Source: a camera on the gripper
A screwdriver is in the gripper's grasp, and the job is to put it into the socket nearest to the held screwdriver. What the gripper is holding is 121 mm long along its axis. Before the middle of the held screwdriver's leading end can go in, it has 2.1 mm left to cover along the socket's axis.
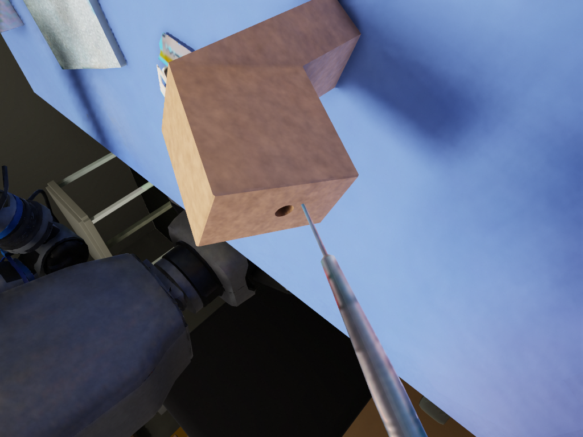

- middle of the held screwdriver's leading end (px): (302, 204)
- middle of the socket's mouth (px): (284, 211)
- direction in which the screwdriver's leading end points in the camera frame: [-0.37, -0.85, 0.38]
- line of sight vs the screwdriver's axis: 66.4 degrees
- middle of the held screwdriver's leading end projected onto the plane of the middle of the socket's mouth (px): (300, 198)
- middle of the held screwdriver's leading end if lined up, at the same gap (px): (286, 216)
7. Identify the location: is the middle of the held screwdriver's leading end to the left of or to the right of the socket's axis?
right
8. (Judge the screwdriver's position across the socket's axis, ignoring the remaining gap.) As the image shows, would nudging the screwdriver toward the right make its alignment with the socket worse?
Yes
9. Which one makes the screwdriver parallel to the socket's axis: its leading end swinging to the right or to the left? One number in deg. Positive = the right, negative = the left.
0.8
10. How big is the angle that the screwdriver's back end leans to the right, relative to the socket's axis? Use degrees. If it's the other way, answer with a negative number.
0.8
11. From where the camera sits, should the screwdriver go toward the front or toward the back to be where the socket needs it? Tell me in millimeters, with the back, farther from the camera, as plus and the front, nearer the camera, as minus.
+3.9 mm
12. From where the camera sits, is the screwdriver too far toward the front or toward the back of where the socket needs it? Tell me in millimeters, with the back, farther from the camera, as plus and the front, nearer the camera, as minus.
-3.9 mm
